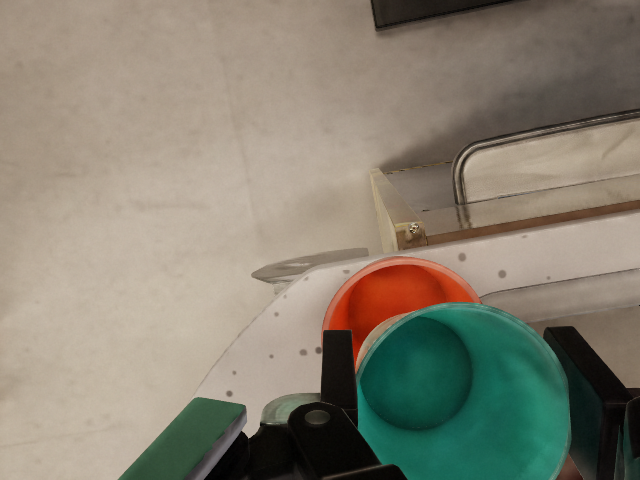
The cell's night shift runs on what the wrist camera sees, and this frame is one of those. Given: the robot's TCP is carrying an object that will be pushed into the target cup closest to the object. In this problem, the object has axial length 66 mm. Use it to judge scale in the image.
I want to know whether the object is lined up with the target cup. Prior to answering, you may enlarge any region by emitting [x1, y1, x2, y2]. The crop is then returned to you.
[200, 90, 590, 480]
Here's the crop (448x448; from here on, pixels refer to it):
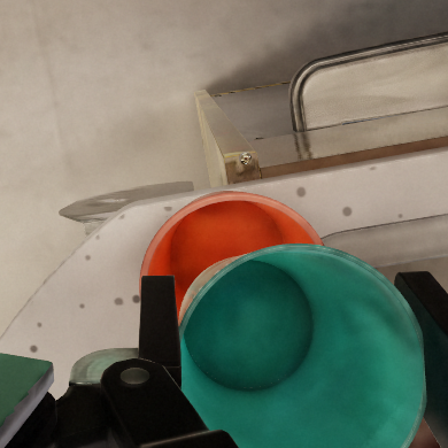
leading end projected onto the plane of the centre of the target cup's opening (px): [239, 296]

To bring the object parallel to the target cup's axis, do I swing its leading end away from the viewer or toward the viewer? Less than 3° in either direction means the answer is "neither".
toward

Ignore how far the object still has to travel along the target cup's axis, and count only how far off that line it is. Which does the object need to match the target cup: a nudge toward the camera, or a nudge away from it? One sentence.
It needs a nudge toward the camera.

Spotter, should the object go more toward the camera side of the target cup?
Yes
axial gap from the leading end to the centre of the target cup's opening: 24.4 mm
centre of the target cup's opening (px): [236, 288]
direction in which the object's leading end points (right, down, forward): [-0.02, 0.05, 1.00]

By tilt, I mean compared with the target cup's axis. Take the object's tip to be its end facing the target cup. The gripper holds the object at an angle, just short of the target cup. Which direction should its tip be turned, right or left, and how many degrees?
Right, 6.5 degrees

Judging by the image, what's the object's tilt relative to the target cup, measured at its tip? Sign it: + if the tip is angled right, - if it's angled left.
-6.5°
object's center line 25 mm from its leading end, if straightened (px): [255, 359]
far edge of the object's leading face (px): [265, 390]
